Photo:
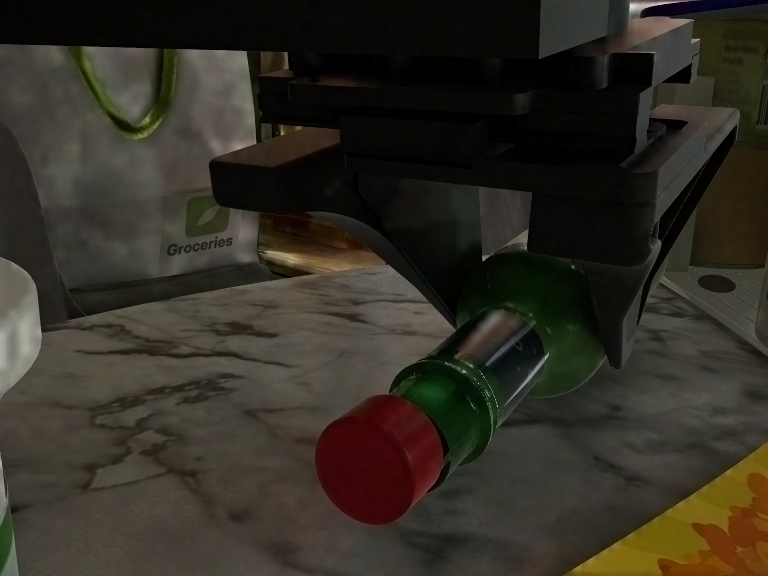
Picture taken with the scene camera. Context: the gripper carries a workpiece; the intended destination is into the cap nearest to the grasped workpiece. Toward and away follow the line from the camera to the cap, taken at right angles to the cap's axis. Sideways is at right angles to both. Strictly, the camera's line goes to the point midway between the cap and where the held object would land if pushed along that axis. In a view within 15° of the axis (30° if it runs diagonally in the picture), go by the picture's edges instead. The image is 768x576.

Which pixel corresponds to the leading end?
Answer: (404, 448)
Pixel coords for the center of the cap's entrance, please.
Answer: (393, 445)
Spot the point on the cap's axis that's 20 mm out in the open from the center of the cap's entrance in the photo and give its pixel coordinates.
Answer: (433, 412)
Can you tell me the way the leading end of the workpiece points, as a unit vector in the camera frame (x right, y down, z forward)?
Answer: [-0.49, 0.29, -0.82]
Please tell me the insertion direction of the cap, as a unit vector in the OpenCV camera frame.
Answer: [-0.48, 0.23, -0.85]
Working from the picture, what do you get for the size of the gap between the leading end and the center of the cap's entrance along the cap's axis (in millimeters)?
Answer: 3.9 mm
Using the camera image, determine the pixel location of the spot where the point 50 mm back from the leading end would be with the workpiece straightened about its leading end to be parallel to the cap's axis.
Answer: (487, 375)
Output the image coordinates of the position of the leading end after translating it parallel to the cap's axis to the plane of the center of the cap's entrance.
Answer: (395, 455)
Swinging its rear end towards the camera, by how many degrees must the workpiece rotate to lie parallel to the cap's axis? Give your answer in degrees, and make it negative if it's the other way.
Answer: -4
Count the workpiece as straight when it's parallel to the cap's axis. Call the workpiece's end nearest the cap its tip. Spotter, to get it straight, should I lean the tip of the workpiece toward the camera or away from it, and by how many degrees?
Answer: Toward the camera, 4°
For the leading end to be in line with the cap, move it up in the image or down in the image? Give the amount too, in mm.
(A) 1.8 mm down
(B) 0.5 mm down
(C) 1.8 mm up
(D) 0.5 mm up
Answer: C
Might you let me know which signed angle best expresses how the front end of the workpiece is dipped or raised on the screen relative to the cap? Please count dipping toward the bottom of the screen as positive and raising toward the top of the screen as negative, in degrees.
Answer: +2°
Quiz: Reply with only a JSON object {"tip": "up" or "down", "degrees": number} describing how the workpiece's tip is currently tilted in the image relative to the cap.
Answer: {"tip": "down", "degrees": 2}
